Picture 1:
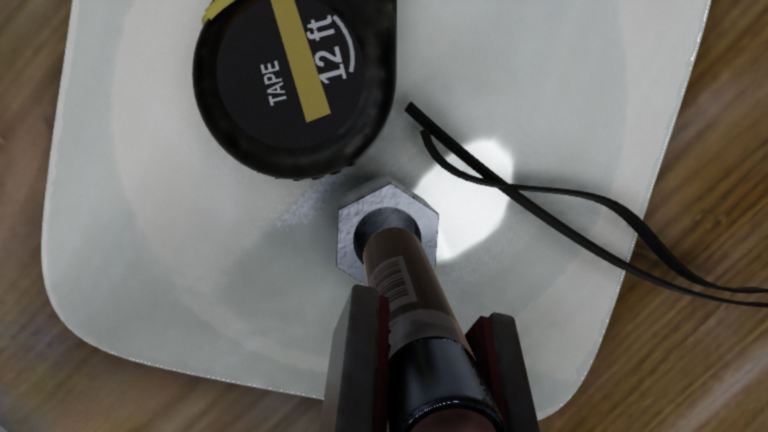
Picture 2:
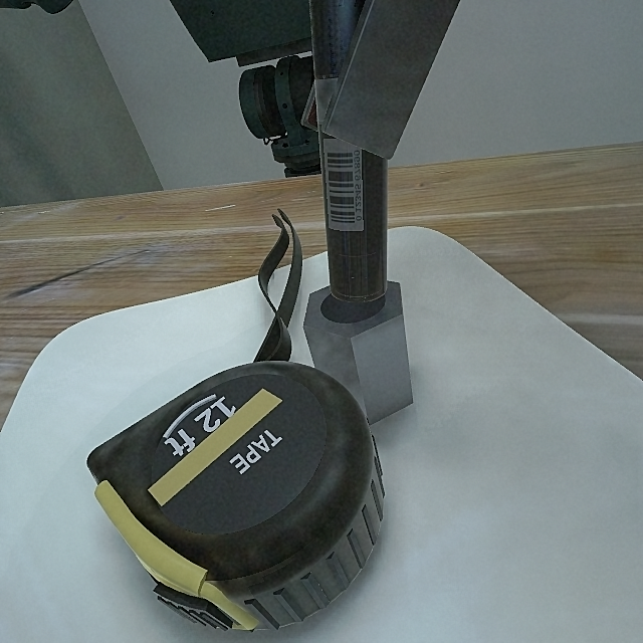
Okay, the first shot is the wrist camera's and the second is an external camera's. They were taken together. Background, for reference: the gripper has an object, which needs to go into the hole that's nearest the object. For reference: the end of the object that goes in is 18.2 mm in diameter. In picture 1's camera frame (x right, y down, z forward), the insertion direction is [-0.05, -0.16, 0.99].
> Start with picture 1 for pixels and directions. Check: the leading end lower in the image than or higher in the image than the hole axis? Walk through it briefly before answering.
Leading end at [392, 253], hole at [387, 240]
Gap along the axis ≈ 2.0 mm
Pushed straight in, it lands at [392, 252]
Its miss has a component of 11.2 px down in the image
Scale that way ≈ 3.19 px/mm
Offset = 11.2 / 3.19 = 3.5 mm
So: Lower
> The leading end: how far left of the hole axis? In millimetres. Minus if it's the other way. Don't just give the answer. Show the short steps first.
Leading end at [392, 253], hole at [387, 240]
Gap along the axis ≈ 2.0 mm
Pushed straight in, it lands at [392, 252]
Its miss has a component of 4.9 px right
Scale that way ≈ 3.26 px/mm
Offset = 4.9 / 3.26 = 1.5 mm
So: -1.5
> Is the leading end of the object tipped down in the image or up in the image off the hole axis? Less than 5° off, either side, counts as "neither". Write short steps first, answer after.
Leading end at [392, 253]
50 mm back along its center line: [421, 348]
If it were straight, that would be at [409, 310]
The difference has a component of 40.2 px down in the image
At about 4.61 px/mm, that's 40.2 / 4.61 = 8.7 mm
Its rear end leans asin(8.7 / 50) = 10° that way, so its leading end points up in the image
So: Up
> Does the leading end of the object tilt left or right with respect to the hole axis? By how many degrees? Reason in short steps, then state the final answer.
Leading end at [392, 253]
50 mm back along its center line: [421, 348]
If it were straight, that would be at [409, 310]
The difference has a component of 12.5 px right
At about 4.82 px/mm, that's 12.5 / 4.82 = 2.6 mm
Its rear end leans asin(2.6 / 50) = 3° that way, so its leading end points left
So: Left, 3°
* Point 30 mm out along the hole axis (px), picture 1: [394, 266]
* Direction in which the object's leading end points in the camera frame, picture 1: [-0.10, -0.33, 0.94]
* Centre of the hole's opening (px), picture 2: [352, 303]
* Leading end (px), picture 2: [358, 291]
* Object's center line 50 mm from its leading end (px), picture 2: [352, 120]
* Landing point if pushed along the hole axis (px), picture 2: [359, 296]
